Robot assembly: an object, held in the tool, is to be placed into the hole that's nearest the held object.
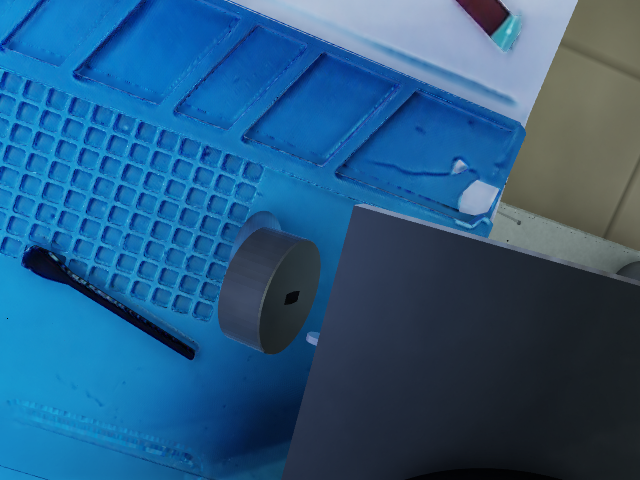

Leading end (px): [308, 335]
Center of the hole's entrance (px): [292, 297]
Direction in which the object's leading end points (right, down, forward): [-0.89, -0.28, 0.37]
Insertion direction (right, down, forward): [-0.88, -0.29, 0.39]
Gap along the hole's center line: 10.6 mm
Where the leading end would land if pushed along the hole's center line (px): [278, 323]
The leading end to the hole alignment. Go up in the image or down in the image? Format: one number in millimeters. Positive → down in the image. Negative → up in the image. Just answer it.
-8.8
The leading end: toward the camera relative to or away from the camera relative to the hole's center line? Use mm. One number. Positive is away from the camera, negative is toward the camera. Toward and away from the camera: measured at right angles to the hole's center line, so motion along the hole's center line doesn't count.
-2.7
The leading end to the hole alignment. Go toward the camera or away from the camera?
Away
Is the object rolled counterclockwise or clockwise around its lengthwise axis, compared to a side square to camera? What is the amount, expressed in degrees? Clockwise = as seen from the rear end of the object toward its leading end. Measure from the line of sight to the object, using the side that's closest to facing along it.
18.4° counterclockwise
